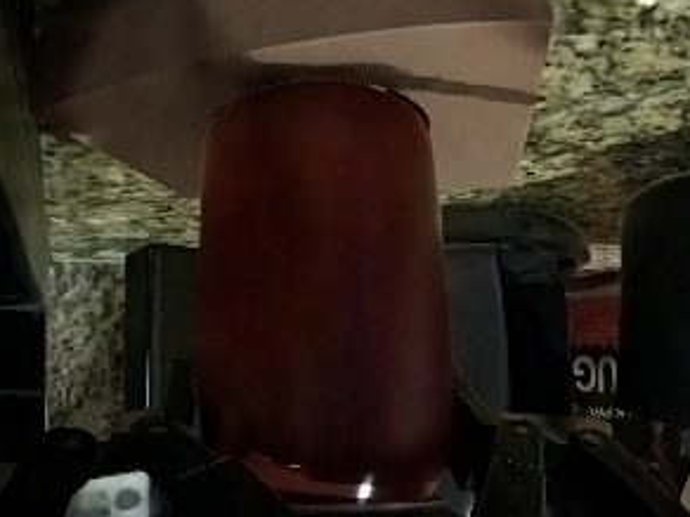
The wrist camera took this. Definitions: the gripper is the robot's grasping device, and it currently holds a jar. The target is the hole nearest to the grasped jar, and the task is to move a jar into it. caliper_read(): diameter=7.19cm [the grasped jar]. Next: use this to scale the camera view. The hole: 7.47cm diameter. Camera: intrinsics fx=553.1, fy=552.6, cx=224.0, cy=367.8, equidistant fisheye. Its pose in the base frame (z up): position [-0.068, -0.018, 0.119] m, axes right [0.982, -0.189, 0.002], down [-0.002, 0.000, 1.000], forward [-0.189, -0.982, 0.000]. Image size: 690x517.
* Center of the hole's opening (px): (319, 133)
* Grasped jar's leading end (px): (316, 140)
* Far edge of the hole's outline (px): (320, 171)
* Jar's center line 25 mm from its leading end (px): (320, 210)
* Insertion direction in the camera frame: [0.00, -1.00, 0.00]
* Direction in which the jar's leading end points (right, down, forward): [0.02, -0.99, 0.14]
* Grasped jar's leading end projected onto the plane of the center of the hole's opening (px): (315, 123)
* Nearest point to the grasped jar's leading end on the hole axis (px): (320, 150)
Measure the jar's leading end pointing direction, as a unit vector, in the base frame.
[0.00, -0.14, -0.99]
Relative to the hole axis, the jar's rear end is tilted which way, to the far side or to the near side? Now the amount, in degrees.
7.9 degrees to the near side
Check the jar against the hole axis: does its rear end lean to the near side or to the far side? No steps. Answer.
Near side
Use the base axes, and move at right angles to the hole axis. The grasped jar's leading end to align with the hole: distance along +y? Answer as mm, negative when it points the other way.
-8.6
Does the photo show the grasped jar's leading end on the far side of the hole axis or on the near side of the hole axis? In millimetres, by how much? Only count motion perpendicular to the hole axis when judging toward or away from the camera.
8.6 mm to the near side
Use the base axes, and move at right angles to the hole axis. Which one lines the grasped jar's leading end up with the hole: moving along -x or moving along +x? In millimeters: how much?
0.8 mm +x
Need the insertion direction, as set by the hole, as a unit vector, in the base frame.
[0.00, 0.00, -1.00]
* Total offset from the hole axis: 8.6 mm
